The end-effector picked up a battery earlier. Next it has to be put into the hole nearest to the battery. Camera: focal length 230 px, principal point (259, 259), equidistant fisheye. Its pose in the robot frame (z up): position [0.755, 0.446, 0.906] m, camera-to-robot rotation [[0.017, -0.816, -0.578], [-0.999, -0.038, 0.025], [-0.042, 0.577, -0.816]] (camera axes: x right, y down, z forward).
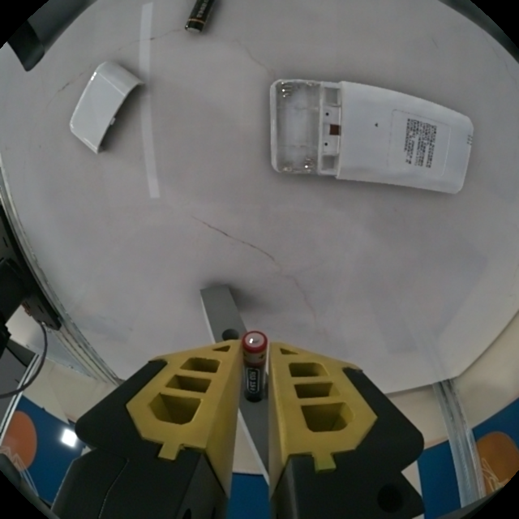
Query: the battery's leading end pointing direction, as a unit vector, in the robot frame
[-1.00, 0.00, 0.07]
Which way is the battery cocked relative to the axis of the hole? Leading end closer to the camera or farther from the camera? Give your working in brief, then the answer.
If it were straight, the battery would be seen about 22° from end-on
It's seen about 26° from end-on
Its tail end leans 26 - 22 = 4° farther from the camera, so its leading end points closer to the camera
So: Closer
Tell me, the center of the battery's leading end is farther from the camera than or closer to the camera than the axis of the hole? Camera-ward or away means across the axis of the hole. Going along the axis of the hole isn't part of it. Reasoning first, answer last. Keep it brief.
Leading end at (254, 388), hole at (254, 393)
Gap along the axis ≈ 3.0 mm
Pushed straight in, it lands at (254, 390)
Its miss has a component of 2.5 px farther from the camera
Scale that way ≈ 1.64 px/mm
Offset = 2.5 / 1.64 = 1.5 mm
So: Farther
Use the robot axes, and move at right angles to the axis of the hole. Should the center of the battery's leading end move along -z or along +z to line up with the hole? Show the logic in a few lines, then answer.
Move right ≈ -0.1 mm, along [-0.02, -1.00, -0.01]
Move farther from the camera ≈ -1.5 mm, along [0.00, 0.01, -1.00]
z: -0.1 × -0.01 + -1.5 × -1.0 = 1.5 mm
So: +z
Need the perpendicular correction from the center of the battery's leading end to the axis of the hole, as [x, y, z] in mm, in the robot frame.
[0.0, 0.1, 1.5]
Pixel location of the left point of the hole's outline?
(243, 392)
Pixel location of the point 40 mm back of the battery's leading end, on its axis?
(254, 345)
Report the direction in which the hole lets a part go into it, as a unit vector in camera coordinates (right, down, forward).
[-0.04, 0.82, 0.58]
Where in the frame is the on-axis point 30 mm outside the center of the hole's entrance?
(255, 369)
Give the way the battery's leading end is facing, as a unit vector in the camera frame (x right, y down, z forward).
[-0.02, 0.85, 0.52]
